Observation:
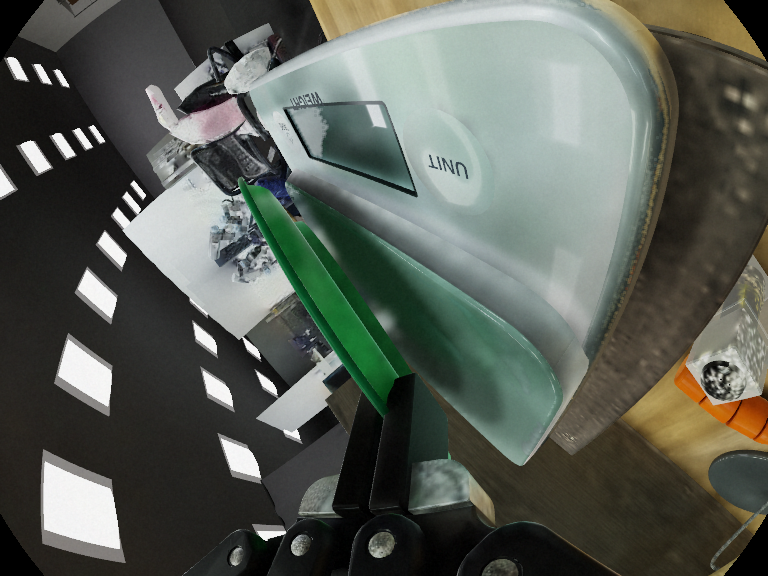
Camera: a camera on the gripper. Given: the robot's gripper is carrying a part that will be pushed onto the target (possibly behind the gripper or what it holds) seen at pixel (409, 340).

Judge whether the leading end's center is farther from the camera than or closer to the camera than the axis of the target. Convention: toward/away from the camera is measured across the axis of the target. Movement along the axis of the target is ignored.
farther
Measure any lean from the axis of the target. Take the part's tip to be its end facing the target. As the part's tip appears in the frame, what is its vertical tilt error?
Tip tilted down
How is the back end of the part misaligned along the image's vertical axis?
Tilted up
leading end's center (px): (363, 320)
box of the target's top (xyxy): [276, 176, 573, 470]
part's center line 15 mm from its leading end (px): (339, 336)
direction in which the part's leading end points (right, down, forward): [0.81, -0.55, 0.18]
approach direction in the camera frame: [0.76, -0.62, 0.19]
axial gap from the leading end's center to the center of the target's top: 9.8 mm
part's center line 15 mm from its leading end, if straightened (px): (340, 338)
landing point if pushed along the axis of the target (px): (377, 307)
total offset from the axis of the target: 24.3 mm
